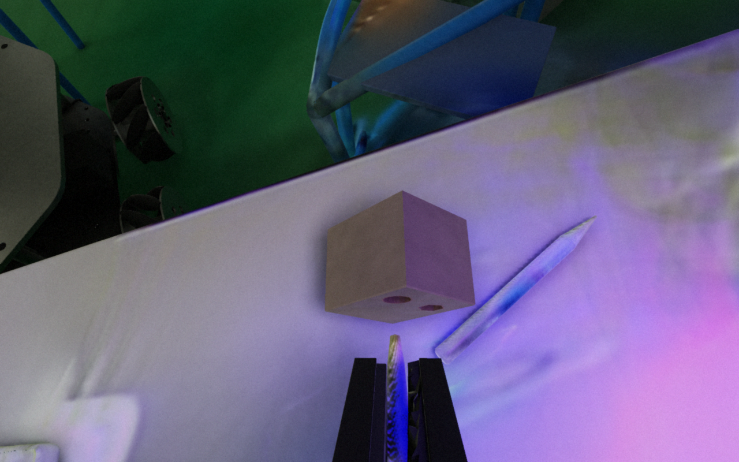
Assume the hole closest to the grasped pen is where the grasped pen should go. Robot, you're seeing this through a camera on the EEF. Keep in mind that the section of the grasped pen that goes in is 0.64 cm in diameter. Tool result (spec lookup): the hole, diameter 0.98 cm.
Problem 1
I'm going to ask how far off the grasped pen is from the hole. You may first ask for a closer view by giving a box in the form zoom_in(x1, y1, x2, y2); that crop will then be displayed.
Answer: zoom_in(300, 260, 500, 460)
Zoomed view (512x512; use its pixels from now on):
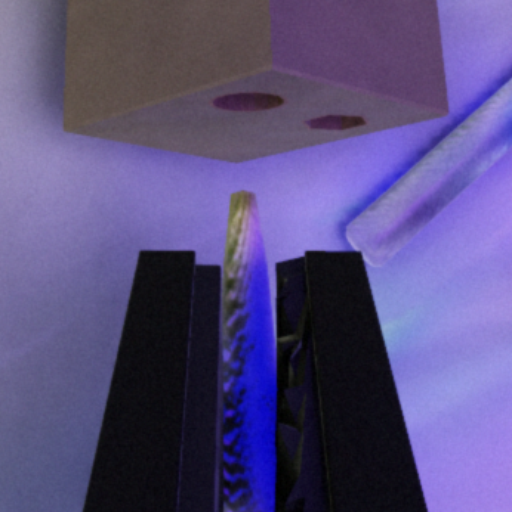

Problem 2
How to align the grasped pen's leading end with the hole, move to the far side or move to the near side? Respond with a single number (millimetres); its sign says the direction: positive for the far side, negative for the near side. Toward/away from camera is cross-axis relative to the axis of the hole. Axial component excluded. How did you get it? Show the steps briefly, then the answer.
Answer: Leading end at (243,190), hole at (248,102)
Gap along the axis ≈ 12.8 mm
Pushed straight in, it lands at (240,93)
Its miss has a component of 8.9 px to the near side
Scale that way ≈ 1.9 px/mm
Offset = 8.9 / 1.9 = 4.7 mm
Answer: 4.7
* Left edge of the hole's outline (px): (212,102)
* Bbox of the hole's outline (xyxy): [212, 92, 283, 111]
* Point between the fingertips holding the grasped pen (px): (250,362)
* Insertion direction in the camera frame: [-0.01, -0.91, 0.41]
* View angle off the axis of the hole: 75 deg
